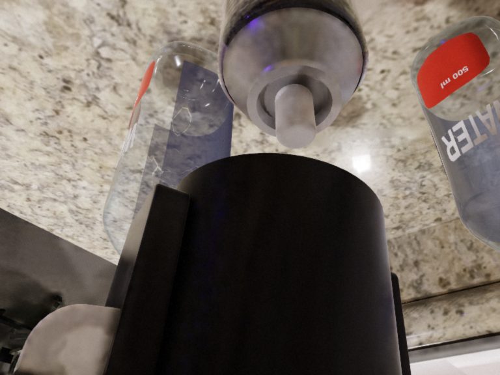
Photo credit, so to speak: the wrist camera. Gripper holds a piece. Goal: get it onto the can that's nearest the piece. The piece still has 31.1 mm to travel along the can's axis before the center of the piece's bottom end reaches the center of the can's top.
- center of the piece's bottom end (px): (274, 221)
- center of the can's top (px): (296, 136)
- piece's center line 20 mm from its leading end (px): (269, 299)
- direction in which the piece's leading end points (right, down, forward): [0.09, -0.80, 0.59]
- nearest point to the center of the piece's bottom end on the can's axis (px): (302, 225)
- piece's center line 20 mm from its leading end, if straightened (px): (276, 298)
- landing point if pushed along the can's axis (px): (272, 132)
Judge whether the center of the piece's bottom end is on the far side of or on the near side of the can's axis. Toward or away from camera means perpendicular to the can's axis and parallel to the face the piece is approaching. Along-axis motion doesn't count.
near side
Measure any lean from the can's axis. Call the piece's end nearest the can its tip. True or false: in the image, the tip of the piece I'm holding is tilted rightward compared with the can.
True
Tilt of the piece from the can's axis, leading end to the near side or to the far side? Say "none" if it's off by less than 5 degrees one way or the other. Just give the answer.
none
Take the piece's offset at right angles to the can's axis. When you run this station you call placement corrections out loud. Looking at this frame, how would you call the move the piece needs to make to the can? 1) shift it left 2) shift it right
2
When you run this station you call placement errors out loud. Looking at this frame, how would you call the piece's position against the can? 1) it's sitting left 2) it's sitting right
1
